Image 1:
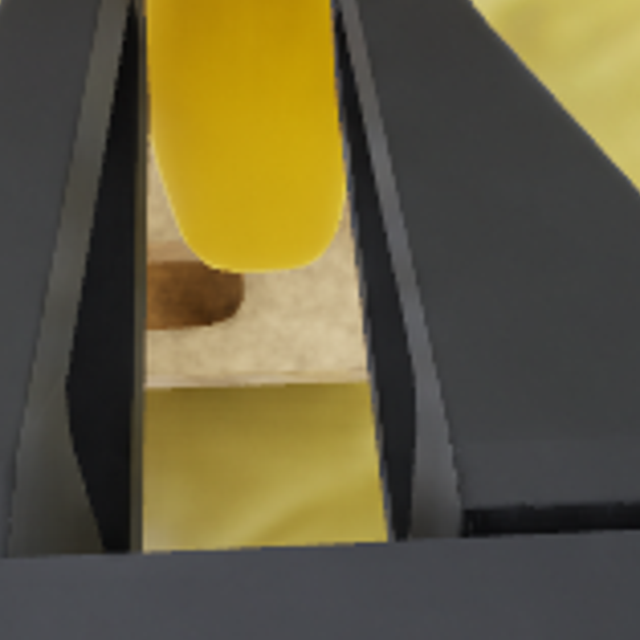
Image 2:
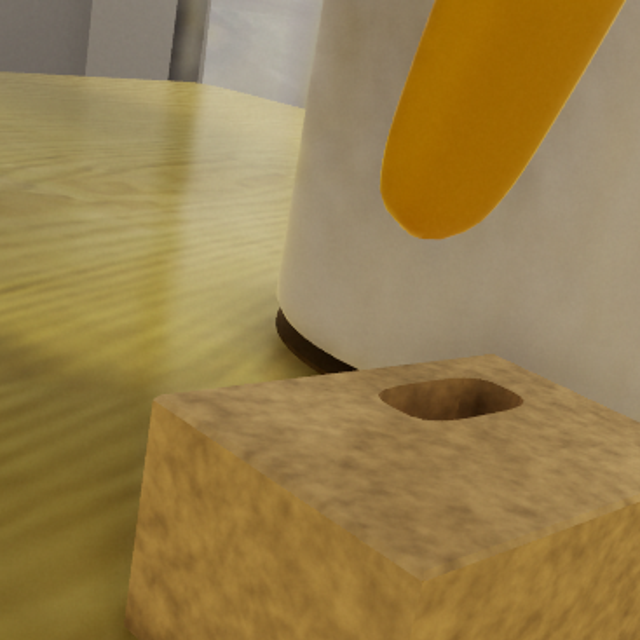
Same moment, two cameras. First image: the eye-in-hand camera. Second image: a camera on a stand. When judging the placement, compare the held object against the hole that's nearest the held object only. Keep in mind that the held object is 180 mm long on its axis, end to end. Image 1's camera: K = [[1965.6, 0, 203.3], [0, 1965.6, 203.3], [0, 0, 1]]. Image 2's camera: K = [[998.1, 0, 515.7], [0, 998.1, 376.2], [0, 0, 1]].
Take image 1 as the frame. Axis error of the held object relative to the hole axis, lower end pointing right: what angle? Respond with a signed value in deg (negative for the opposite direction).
1
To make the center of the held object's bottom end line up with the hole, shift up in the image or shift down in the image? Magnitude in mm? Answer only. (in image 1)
1.6 mm down
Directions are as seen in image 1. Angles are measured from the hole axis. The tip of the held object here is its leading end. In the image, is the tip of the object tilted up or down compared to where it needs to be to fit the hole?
down
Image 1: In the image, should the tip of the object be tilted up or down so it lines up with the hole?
up
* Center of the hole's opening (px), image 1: [159, 285]
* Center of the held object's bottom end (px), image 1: [262, 254]
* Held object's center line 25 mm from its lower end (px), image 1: [255, 163]
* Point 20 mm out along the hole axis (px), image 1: [150, 270]
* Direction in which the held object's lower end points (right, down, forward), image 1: [0.06, 0.42, 0.90]
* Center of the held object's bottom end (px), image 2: [421, 229]
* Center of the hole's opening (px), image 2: [454, 397]
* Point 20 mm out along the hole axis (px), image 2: [486, 253]
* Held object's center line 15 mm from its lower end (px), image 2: [477, 113]
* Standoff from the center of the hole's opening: 23.2 mm
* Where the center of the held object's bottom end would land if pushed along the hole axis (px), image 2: [384, 414]
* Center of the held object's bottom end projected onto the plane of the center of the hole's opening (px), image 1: [263, 273]
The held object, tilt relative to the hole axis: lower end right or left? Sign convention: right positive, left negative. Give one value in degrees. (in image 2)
-14
